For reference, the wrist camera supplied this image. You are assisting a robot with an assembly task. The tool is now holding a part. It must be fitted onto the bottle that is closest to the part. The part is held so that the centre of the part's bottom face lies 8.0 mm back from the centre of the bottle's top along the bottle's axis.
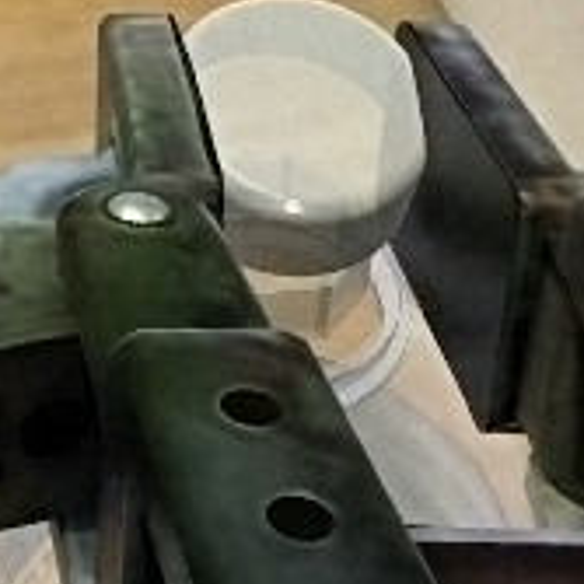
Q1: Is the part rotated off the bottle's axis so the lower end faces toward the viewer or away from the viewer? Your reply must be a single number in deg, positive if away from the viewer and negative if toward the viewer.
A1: +12
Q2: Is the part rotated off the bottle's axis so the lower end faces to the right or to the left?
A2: left
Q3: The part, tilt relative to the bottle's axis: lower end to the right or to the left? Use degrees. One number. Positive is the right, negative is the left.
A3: -6
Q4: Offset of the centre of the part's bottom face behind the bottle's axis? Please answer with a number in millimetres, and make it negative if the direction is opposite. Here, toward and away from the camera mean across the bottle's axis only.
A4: 0
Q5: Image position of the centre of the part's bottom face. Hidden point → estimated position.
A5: [281, 160]
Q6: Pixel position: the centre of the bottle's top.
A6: [271, 218]
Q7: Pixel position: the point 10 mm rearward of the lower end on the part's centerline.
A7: [298, 102]
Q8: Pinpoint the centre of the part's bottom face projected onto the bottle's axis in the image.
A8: [276, 161]
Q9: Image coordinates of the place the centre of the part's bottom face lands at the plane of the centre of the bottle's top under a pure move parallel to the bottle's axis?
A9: [276, 216]
